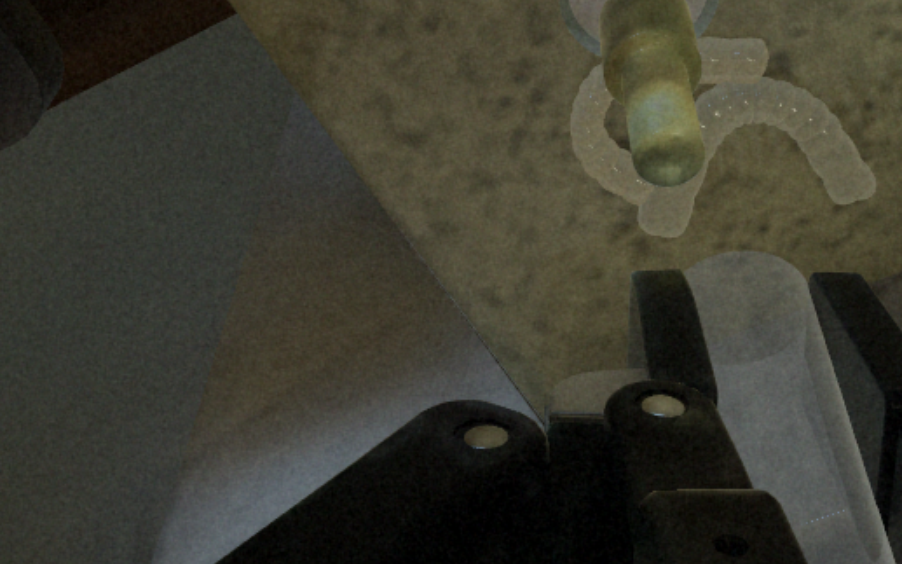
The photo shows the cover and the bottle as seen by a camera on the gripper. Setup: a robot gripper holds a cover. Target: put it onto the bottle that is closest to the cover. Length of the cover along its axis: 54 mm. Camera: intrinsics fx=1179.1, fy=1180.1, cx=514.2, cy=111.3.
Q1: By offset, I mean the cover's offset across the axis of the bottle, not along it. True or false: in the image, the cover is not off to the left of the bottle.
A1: True
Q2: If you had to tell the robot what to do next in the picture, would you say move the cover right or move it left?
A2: I'd say move it left.
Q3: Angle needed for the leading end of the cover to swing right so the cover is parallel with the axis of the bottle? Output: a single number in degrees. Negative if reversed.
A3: +1
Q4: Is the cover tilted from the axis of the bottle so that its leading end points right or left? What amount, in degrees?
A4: 1 deg left
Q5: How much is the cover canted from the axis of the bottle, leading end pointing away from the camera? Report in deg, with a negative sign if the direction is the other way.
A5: +2
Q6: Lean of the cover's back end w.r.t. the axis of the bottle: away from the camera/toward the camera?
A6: Toward
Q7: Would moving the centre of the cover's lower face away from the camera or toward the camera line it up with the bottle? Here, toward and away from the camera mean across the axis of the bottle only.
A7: Toward
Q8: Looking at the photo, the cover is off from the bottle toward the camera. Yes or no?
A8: No
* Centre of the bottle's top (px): [669, 160]
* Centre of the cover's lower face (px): [737, 309]
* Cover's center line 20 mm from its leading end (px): [761, 409]
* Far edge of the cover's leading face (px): [747, 364]
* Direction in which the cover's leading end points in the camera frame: [0.01, -0.50, 0.87]
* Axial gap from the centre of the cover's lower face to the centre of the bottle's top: 31 mm
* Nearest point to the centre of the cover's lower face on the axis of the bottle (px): [692, 286]
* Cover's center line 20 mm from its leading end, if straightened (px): [760, 413]
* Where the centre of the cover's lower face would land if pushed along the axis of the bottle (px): [708, 182]
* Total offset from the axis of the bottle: 8 mm
